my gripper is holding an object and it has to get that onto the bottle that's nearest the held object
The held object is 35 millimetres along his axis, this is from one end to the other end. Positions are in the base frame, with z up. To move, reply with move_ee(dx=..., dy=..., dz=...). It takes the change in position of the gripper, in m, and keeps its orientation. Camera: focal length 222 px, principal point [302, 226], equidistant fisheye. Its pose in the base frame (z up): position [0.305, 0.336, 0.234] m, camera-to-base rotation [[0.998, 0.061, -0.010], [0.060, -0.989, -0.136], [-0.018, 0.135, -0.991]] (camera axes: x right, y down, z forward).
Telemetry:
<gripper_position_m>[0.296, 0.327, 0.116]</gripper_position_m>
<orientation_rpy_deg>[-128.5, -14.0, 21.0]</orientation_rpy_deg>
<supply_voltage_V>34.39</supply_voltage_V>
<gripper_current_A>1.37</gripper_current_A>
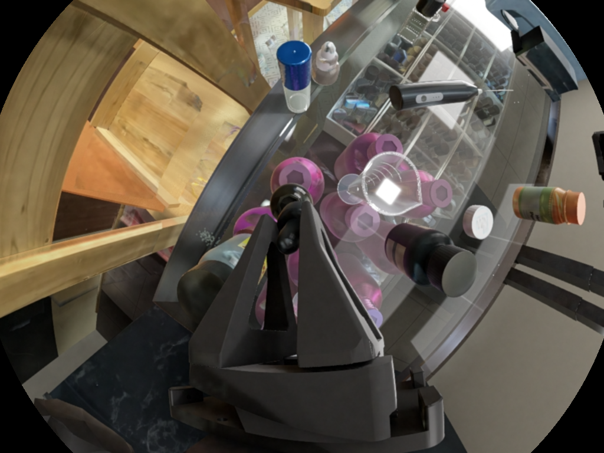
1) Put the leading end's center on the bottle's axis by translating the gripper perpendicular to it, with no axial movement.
move_ee(dx=-0.008, dy=0.005, dz=0.000)
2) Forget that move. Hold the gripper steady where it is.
move_ee(dx=0.000, dy=0.000, dz=0.000)
